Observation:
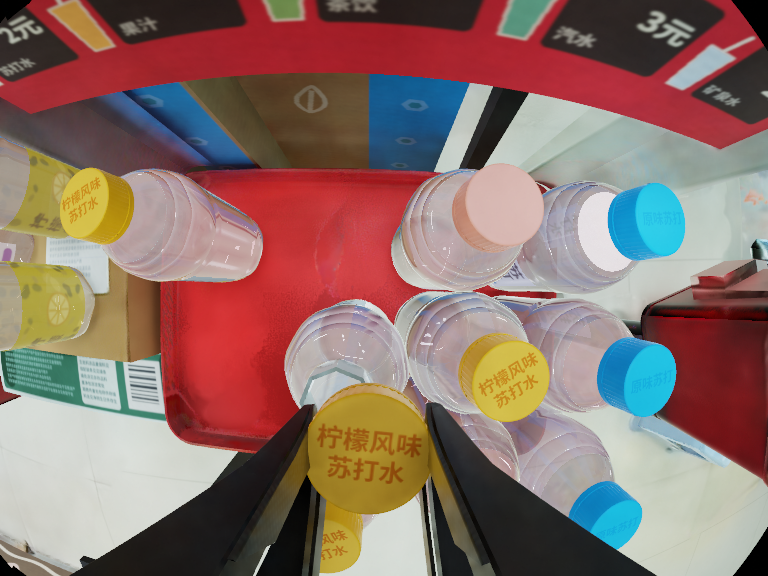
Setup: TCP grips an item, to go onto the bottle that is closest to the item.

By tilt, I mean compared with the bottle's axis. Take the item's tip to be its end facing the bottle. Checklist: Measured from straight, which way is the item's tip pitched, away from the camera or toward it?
The tip is pitched 9° away from the camera.
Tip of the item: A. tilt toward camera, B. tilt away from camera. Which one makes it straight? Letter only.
A
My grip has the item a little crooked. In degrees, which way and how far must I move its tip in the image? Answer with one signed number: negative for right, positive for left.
2°
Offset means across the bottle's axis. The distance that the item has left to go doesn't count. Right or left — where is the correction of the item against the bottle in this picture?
Left
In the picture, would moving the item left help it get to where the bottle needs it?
Yes
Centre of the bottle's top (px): x=336, y=403
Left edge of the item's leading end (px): x=312, y=430
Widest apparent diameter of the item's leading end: 115 px
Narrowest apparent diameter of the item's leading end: 108 px
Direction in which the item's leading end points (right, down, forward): [-0.02, 0.16, 0.99]
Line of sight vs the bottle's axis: 18 degrees
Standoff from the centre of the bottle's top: 28 mm
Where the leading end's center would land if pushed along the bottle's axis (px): x=369, y=408
